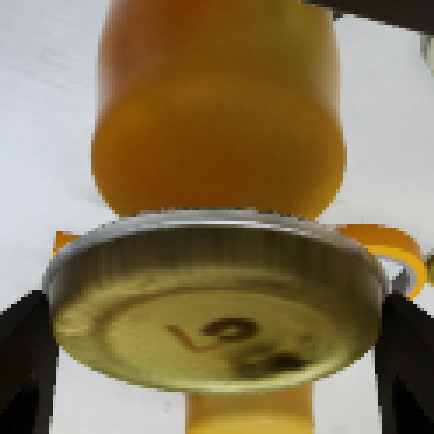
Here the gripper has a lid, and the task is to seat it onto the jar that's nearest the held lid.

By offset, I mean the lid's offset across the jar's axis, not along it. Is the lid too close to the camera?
Yes.
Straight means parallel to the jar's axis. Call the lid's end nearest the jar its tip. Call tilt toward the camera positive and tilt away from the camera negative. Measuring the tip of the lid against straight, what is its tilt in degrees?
+4°
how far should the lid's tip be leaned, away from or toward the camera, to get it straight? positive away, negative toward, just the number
+4°
